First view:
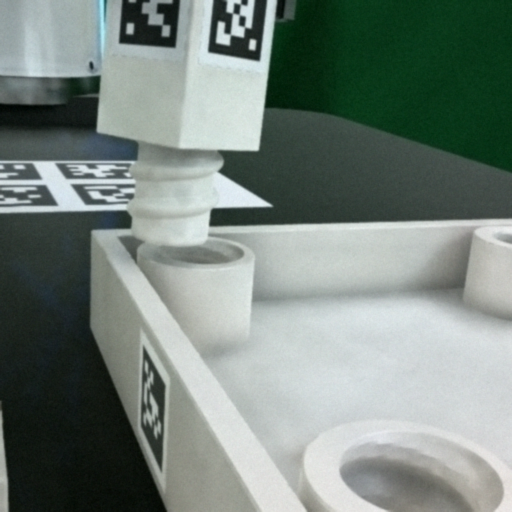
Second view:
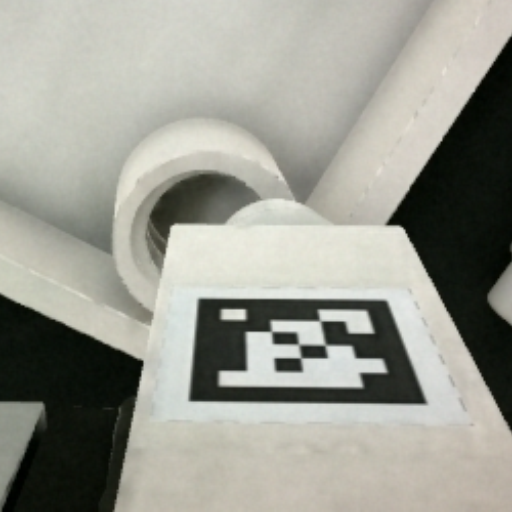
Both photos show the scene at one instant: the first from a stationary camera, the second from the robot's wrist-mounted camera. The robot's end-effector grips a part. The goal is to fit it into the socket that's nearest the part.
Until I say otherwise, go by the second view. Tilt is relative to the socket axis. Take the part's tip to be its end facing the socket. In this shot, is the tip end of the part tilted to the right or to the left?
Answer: It's tilted to the right.
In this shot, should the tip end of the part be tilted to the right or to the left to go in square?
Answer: It should be tilted to the left.
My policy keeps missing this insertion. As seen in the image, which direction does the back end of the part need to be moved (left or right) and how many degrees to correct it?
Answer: Right, 6 degrees
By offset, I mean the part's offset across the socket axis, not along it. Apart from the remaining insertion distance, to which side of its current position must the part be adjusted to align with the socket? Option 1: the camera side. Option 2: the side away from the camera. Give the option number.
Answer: 1
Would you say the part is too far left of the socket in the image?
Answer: No
